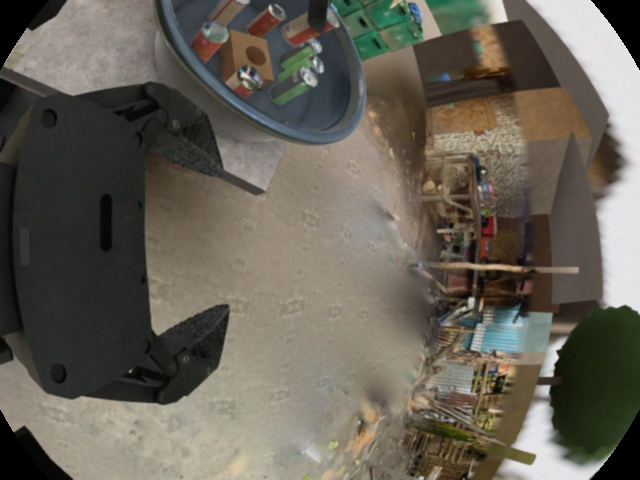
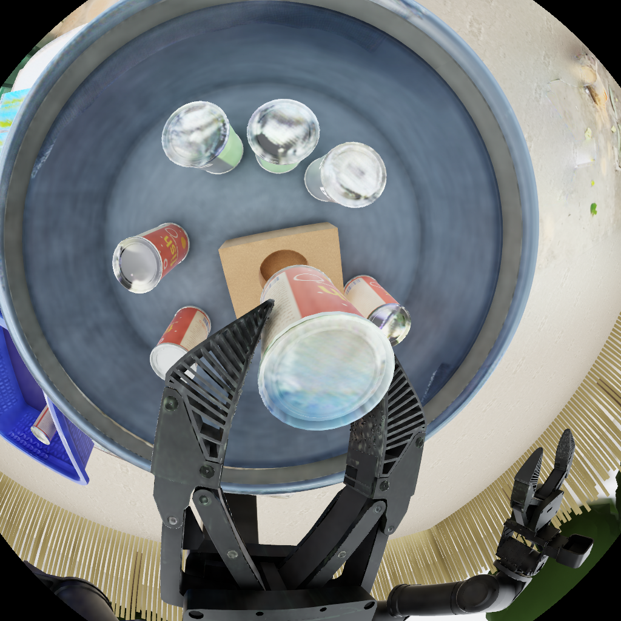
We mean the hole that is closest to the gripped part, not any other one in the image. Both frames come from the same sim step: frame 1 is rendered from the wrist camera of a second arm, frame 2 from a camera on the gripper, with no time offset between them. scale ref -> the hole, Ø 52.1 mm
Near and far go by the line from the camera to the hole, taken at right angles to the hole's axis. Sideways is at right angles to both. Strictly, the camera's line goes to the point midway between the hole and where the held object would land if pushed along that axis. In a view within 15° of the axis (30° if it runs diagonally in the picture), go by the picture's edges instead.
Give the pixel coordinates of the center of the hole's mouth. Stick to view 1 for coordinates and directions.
(256, 55)

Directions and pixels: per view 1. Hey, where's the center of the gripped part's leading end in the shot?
(290, 35)

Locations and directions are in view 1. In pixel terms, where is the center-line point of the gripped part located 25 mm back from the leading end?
(301, 29)

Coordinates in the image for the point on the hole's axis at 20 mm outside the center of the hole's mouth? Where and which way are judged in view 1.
(262, 50)

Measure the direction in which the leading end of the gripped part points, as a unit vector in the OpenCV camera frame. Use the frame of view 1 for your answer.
[-0.82, 0.03, 0.57]

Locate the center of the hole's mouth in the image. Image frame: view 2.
(285, 275)

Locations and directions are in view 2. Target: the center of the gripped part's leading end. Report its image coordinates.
(298, 302)

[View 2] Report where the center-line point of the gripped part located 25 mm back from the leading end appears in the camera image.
(304, 316)

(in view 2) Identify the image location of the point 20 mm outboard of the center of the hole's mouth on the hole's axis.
(286, 282)

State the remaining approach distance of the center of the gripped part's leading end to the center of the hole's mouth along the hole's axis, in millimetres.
Unclear from this far: about 63 to 119 mm. A closer look would settle it.

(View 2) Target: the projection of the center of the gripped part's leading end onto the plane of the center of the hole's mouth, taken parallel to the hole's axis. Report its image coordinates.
(289, 265)

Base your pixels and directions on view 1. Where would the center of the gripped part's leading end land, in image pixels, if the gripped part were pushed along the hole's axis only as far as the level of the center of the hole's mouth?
(260, 58)

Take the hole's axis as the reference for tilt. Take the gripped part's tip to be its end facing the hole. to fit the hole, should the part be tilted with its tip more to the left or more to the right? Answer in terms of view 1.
right

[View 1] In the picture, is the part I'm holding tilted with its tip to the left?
Yes

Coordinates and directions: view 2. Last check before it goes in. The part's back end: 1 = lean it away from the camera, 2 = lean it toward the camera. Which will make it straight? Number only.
1
